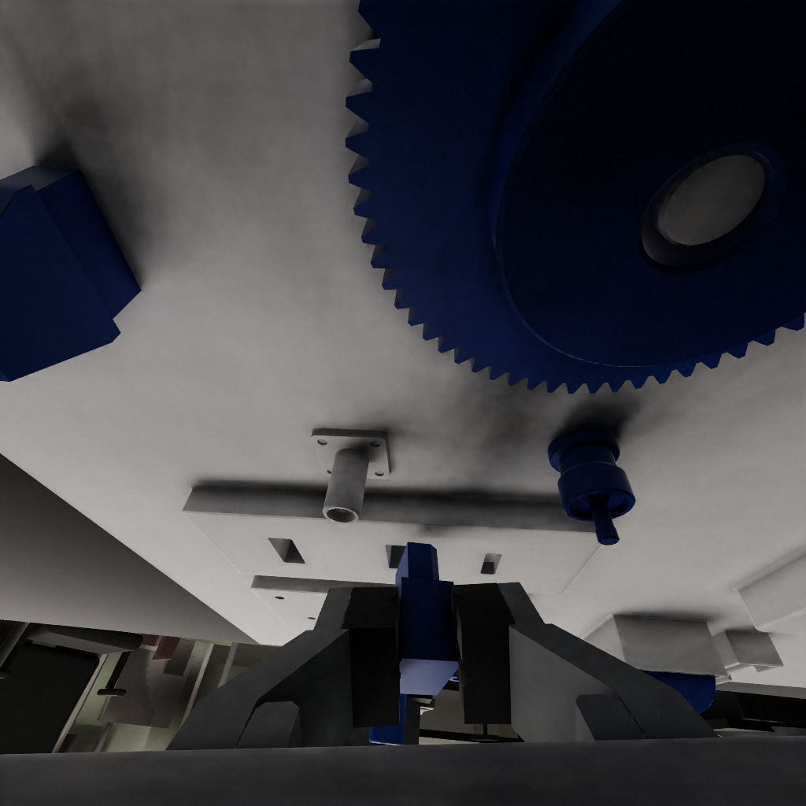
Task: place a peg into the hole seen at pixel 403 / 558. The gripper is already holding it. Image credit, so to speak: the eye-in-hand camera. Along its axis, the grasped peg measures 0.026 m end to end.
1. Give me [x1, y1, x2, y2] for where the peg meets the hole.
[250, 430, 550, 730]
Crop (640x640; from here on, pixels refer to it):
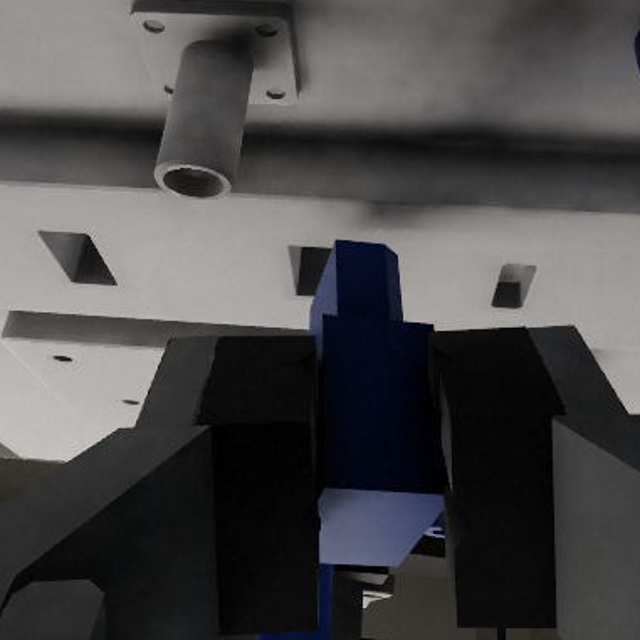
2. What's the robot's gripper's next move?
Tilt the peg's back end 5 degrees to the left and 9 degrees away from the viewer, pivoting on its leading end. Move the peg 4 mm to the left and 19 mm away from the viewer. Then guide it straight in.
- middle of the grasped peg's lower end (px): (353, 279)
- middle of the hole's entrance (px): (326, 274)
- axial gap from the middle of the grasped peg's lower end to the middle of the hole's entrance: 8 mm
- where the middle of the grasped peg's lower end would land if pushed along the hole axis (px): (356, 220)
